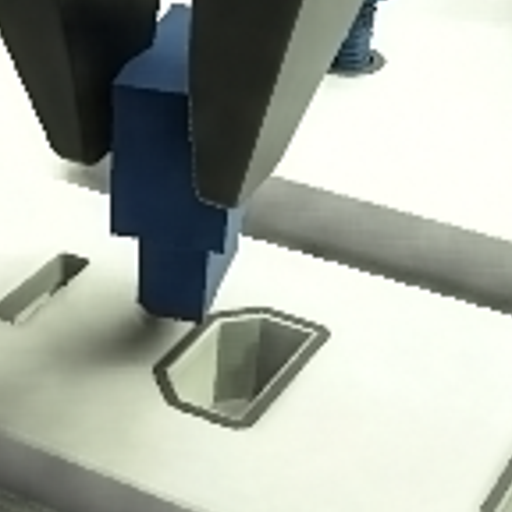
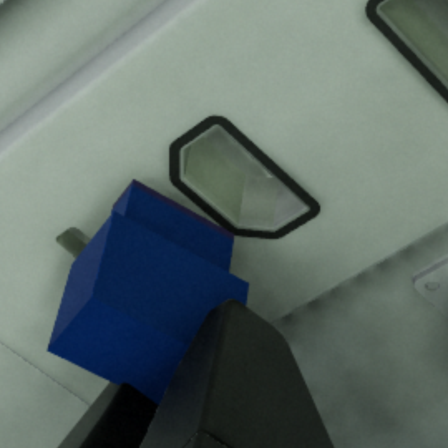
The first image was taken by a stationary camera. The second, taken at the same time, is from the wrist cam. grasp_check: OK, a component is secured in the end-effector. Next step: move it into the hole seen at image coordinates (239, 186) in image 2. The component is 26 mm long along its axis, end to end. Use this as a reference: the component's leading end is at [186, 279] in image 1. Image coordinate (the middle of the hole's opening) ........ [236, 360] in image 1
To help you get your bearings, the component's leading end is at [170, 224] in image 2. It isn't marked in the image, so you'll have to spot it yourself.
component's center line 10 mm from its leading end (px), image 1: [192, 198]
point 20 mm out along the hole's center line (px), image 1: [252, 196]
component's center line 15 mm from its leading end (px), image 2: [155, 298]
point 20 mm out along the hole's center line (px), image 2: [224, 284]
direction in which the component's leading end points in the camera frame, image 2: [0.09, -0.69, 0.72]
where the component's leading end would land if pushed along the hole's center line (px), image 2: [175, 198]
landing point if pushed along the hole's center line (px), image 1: [184, 320]
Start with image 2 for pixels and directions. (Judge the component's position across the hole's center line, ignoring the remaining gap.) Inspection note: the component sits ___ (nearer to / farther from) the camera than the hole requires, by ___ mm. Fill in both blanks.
Farther from, 4.5 mm
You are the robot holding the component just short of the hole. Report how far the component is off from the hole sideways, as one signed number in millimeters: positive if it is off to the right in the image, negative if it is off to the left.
-8.6 mm
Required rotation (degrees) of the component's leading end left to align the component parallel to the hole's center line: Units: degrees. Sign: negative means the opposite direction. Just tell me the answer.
0
